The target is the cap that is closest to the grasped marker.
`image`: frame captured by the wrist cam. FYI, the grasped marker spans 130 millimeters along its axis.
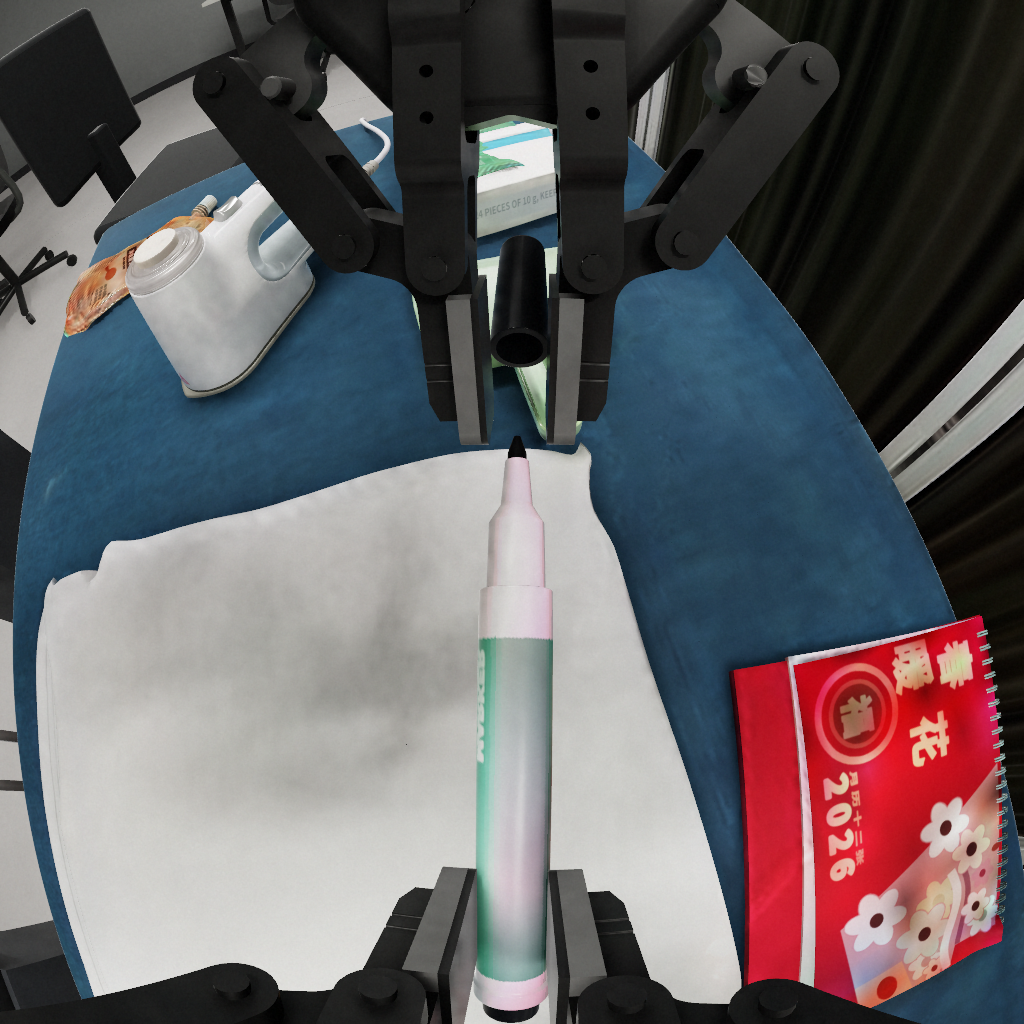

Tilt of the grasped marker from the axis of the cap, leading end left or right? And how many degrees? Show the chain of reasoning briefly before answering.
Leading end at (517, 437)
50 mm back along its center line: (515, 669)
If it were straight, that would be at (509, 667)
The difference has a component of 5.4 px right
At about 5.22 px/mm, that's 5.4 / 5.22 = 1.0 mm
Its back end leans asin(1.0 / 50) = 1° that way, so its leading end points left
Answer: Left, 1°

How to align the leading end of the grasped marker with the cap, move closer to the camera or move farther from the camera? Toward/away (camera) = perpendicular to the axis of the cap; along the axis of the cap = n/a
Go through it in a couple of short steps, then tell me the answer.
Leading end at (517, 437), cap at (519, 349)
Gap along the axis ≈ 31.1 mm
Pushed straight in, it lands at (520, 335)
Its miss has a component of 13.5 px closer to the camera
Scale that way ≈ 2.6 px/mm
Offset = 13.5 / 2.6 = 5.2 mm
Answer: Farther

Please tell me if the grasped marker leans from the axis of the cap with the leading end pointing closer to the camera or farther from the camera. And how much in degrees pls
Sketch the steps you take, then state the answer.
If it were straight, the grasped marker would be seen about 57° from end-on
It's seen about 64° from end-on
Its back end leans 64 - 57 = 7° farther from the camera, so its leading end points closer to the camera
Answer: Closer, 7°

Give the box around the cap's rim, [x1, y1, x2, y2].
[496, 332, 543, 364]

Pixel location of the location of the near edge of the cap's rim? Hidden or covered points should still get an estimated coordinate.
(520, 332)

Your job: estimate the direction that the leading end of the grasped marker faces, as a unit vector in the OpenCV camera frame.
[0.01, -0.95, 0.30]

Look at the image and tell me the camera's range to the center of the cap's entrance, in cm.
13.9 cm
